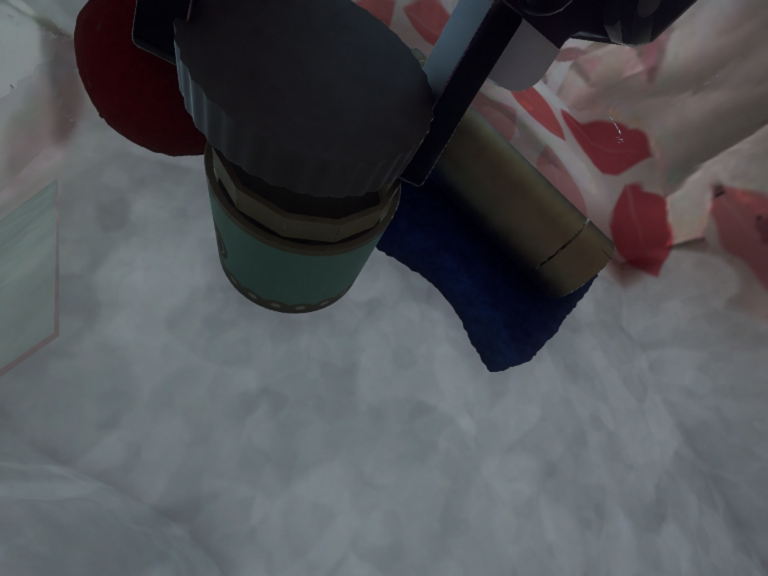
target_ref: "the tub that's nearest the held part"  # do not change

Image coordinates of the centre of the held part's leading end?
x=310, y=102
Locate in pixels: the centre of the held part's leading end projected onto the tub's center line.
x=320, y=120
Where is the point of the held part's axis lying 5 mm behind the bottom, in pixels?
x=315, y=82
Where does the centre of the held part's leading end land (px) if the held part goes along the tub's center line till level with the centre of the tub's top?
x=306, y=127
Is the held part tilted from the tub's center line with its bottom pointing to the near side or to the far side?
Near side
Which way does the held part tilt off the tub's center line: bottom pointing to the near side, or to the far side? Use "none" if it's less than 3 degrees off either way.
none
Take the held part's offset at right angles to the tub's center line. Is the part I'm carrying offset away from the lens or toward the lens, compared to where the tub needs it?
It's offset away from the lens.
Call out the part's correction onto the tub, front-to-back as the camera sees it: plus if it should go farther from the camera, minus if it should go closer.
-4.2 mm
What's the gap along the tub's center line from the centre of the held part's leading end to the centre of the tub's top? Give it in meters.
0.0068 m
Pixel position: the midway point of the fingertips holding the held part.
x=295, y=127
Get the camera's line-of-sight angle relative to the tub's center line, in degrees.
44
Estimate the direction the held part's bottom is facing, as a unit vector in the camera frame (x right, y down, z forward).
[-0.36, 0.40, 0.84]
